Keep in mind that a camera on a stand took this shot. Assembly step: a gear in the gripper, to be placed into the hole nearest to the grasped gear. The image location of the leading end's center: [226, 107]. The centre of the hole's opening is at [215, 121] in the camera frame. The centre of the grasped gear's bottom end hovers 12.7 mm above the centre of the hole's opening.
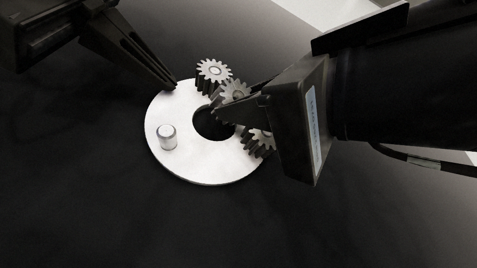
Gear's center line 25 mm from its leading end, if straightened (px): [232, 91]
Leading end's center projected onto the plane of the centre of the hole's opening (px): [224, 114]
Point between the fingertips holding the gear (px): [230, 101]
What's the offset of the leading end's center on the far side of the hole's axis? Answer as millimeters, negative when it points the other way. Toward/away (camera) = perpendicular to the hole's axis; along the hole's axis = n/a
+13.3
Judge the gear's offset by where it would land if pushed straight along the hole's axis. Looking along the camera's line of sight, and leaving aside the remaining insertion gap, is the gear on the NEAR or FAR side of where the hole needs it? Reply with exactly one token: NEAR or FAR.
FAR
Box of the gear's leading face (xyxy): [208, 90, 242, 125]
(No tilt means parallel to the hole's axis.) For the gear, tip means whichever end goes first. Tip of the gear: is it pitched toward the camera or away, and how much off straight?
Away, 8.8°
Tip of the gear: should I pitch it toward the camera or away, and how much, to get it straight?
Toward, 8.8°
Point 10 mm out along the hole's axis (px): [217, 116]
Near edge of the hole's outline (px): [208, 139]
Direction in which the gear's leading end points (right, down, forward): [-0.53, 0.24, 0.81]
